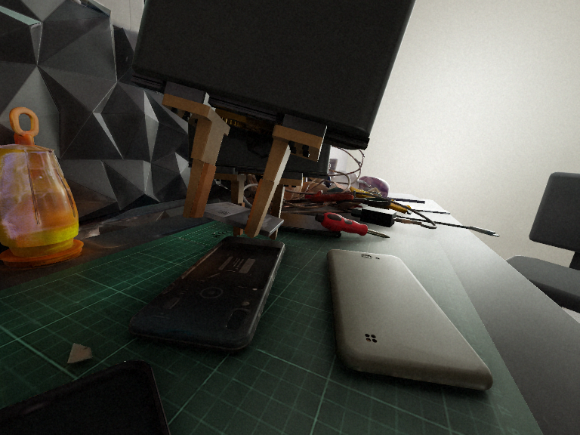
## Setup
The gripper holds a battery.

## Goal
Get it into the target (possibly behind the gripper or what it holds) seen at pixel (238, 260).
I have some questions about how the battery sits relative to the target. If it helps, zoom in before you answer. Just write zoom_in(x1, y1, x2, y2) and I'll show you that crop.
zoom_in(110, 160, 290, 340)
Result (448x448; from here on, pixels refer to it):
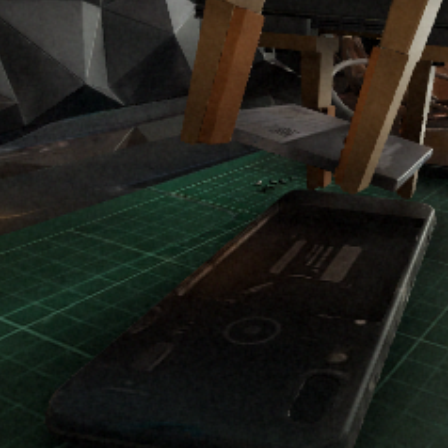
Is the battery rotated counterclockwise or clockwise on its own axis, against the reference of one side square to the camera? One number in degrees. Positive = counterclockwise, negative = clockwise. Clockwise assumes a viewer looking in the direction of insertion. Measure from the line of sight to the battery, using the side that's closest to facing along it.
-14
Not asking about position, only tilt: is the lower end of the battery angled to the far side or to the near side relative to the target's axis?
Near side
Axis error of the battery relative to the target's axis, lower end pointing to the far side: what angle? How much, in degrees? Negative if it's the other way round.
-4
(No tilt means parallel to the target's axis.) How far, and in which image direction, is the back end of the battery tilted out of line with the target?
14° to the right
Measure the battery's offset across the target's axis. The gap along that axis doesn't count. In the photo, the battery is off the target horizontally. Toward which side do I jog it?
The left side
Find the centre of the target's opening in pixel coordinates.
(320, 250)
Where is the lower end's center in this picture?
(332, 144)
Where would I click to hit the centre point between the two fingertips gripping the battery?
(277, 162)
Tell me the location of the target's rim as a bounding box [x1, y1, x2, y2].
[171, 201, 425, 323]
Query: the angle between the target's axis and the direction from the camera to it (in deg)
65
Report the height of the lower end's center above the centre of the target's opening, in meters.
0.0385
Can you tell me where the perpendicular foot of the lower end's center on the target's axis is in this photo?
(323, 144)
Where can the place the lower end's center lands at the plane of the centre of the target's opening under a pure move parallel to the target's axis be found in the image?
(329, 250)
